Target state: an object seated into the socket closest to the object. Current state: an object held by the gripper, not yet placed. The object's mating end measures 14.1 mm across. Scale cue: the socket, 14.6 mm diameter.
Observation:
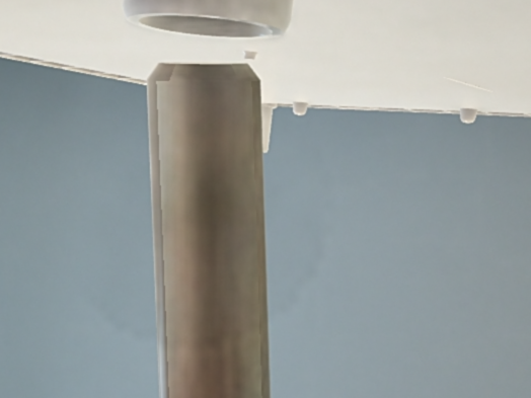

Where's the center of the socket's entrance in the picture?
(205,26)

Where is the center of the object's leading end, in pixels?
(202,59)

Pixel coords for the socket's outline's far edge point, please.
(204,35)

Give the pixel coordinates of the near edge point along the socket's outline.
(206,17)

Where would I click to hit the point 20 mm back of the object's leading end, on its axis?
(203,220)

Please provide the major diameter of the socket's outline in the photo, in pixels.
127 px

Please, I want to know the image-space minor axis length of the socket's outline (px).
17 px

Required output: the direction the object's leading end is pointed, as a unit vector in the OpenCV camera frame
[-0.01, -0.97, -0.24]

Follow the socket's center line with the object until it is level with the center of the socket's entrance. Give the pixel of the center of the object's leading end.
(205,28)

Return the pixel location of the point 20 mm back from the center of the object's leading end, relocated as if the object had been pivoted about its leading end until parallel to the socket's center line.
(187,224)

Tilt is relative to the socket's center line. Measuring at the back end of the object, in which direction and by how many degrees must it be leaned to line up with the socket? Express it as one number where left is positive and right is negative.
+6°

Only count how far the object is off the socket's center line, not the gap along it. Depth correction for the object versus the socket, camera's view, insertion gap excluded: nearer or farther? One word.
nearer

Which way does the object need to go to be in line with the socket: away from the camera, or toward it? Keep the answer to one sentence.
It needs to go toward the camera.

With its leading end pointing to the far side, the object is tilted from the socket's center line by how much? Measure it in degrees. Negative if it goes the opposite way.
-12
